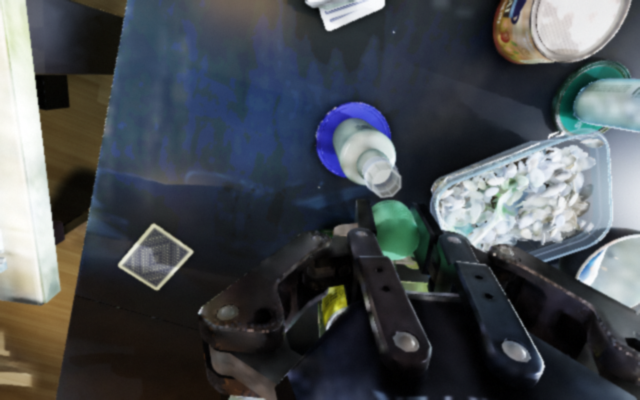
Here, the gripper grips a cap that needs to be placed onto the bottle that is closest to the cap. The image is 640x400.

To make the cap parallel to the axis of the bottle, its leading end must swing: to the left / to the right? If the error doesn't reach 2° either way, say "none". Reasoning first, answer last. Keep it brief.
Leading end at (388, 220)
20 mm back along its center line: (394, 239)
If it were straight, that would be at (398, 238)
The difference has a component of 4.0 px to the left
At about 2.0 px/mm, that's 4.0 / 2.0 = 2.0 mm
Its rear end leans asin(2.0 / 20) = 6° that way, so its leading end points to the right
Final answer: Left
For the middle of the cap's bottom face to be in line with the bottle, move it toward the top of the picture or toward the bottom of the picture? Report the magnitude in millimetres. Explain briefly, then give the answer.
Leading end at (388, 220), bottle at (386, 183)
Gap along the axis ≈ 36.1 mm
Pushed straight on, it lands at (374, 196)
Its miss has a component of 12.8 px toward the bottom of the picture
Scale that way ≈ 1.42 px/mm
Offset = 12.8 / 1.42 = 9.0 mm
Final answer: Up, 9.0 mm
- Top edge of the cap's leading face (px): (390, 199)
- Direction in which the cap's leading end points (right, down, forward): [0.06, -0.41, 0.91]
